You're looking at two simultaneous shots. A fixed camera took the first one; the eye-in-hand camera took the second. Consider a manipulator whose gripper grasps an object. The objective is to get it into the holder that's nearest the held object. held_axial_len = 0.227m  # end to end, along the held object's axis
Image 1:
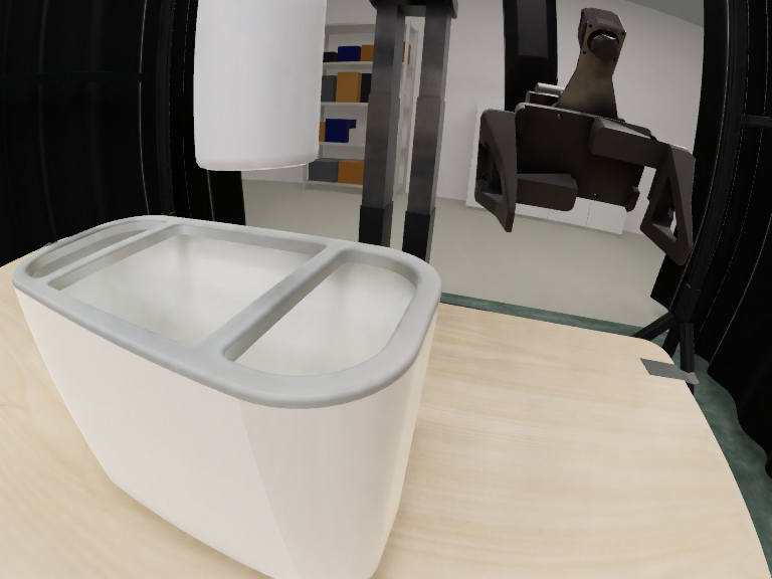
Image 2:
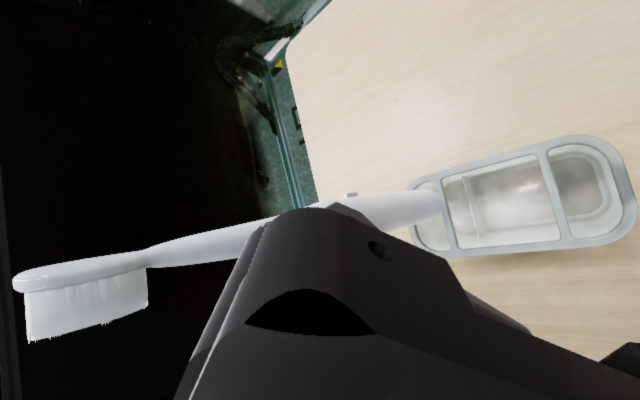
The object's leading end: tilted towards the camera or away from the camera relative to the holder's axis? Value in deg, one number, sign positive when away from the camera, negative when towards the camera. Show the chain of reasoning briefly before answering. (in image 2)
If it were straight, the object would be seen about 22° from end-on
It's seen about 21° from end-on
Its rear end leans 22 - 21 = 1° towards the camera, so its leading end points away from the camera
=> 1
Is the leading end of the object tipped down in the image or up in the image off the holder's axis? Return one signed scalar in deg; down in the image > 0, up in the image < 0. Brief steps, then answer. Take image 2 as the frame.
Leading end at [427, 204]
50 mm back along its center line: [399, 209]
If it were straight, that would be at [399, 210]
The difference has a component of 0.4 px up in the image
At about 1.47 px/mm, that's 0.4 / 1.47 = 0.3 mm
Its rear end leans asin(0.3 / 50) = 0° that way
=> 0
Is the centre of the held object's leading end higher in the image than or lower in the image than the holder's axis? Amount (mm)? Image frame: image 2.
higher, 11.2 mm
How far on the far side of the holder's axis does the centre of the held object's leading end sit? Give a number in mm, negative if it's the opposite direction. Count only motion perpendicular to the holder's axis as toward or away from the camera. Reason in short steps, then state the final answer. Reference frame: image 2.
Image 2: leading end at [427, 204], holder at [426, 217]
Image 1: leading end at [256, 163], holder at [348, 295]
Let g be the gap along the axis, d the offset away from image 2's camera, and s the offset downward in image 2
s ≈ -11.2 mm
In image 2 it looks -4.1 mm out along the axis: 0.38 g + 0.92 d + 0.05 s = -4.1
In image 1 it looks 25.6 mm out along the axis: 0.89 g - 0.13 d + 0.43 s = 25.6
Solving: g = 31.7 mm, d = -16.9 mm
=> -16.9
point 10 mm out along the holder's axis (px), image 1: [350, 256]
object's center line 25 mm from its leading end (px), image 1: [259, 39]
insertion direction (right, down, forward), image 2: [0.67, -0.07, 0.74]
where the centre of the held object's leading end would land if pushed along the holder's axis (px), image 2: [440, 201]
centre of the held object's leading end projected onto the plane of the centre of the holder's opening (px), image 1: [263, 304]
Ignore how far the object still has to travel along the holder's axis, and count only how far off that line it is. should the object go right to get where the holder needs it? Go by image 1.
yes
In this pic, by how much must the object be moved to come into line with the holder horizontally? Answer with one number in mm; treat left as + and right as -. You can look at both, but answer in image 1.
-20.0 mm
